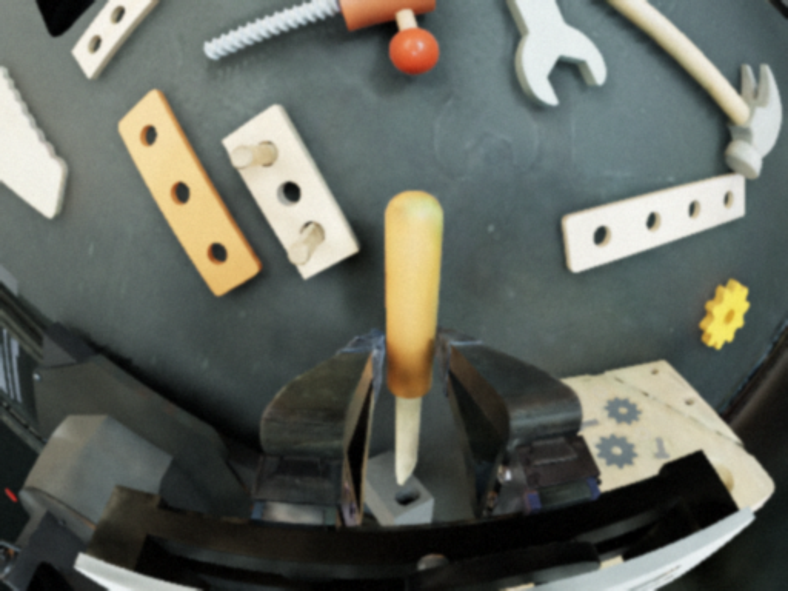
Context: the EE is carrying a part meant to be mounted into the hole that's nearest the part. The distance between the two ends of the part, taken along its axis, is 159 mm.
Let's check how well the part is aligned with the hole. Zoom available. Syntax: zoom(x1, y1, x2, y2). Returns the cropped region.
zoom(340, 390, 500, 550)
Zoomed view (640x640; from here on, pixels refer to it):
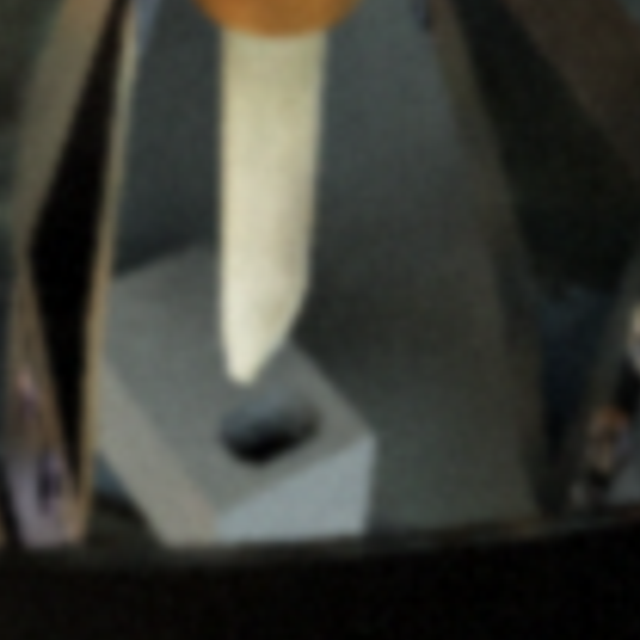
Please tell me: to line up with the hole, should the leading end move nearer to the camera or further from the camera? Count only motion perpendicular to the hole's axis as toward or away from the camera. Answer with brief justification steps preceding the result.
Leading end at (260, 351), hole at (270, 426)
Gap along the axis ≈ 10.8 mm
Pushed straight in, it lands at (259, 393)
Its miss has a component of 32.8 px further from the camera
Scale that way ≈ 5.25 px/mm
Offset = 32.8 / 5.25 = 6.2 mm
=> nearer
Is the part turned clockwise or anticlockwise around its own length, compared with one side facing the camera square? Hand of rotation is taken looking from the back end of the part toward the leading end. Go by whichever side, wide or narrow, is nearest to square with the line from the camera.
clockwise
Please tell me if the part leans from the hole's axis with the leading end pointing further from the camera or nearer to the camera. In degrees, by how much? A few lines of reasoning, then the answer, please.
Leading end at (260, 351)
50 mm back along its center line: (270, 133)
If it were straight, that would be at (265, 110)
The difference has a component of 22.5 px nearer to the camera
At about 5.55 px/mm, that's 22.5 / 5.55 = 4.1 mm
Its back end leans asin(4.1 / 50) = 5° that way, so its leading end points further from the camera
=> 5 deg further
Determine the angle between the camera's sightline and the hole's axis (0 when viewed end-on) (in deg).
34
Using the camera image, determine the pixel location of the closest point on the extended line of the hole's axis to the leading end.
(271, 385)
